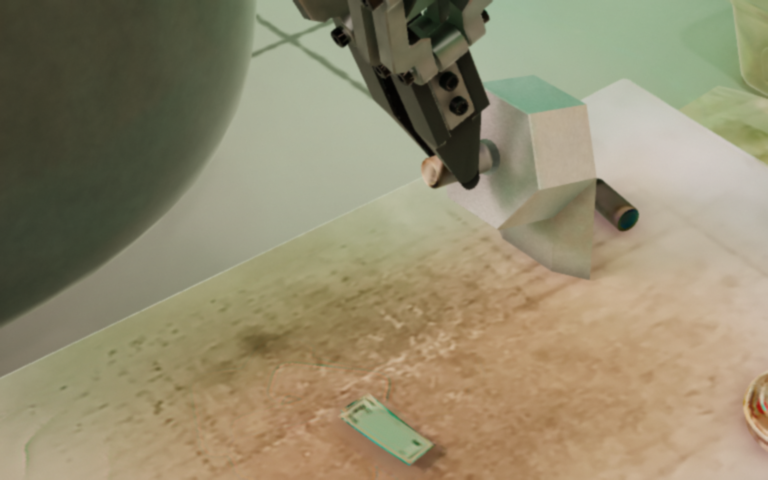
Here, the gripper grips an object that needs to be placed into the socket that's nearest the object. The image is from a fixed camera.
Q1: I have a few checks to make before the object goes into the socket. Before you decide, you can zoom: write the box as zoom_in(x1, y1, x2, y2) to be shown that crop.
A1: zoom_in(410, 90, 540, 220)
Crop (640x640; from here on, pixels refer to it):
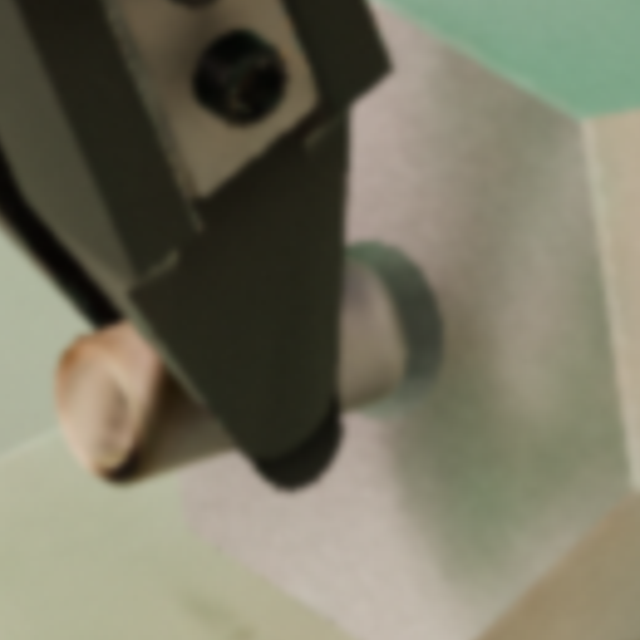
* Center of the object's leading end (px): (360, 328)
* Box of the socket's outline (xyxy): [311, 241, 443, 420]
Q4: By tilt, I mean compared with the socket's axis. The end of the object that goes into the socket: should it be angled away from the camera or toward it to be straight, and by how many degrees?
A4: Away from the camera, 10°
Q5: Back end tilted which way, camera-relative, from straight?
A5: Away from the camera.
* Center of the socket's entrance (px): (376, 330)
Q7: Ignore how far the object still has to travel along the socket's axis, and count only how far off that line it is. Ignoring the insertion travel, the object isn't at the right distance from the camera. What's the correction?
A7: Move it farther from the camera.
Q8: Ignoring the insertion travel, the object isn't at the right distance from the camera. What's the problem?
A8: It's too close to the camera.
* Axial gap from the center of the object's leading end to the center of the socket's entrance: 6.4 mm
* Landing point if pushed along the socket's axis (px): (431, 315)
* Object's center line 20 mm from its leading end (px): (105, 410)
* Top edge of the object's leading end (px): (340, 253)
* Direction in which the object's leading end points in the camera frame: [0.81, -0.28, 0.52]
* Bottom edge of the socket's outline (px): (393, 420)
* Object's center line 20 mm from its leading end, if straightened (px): (134, 371)
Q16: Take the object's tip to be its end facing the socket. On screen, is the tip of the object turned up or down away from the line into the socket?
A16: up
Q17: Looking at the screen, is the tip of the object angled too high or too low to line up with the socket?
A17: Too high
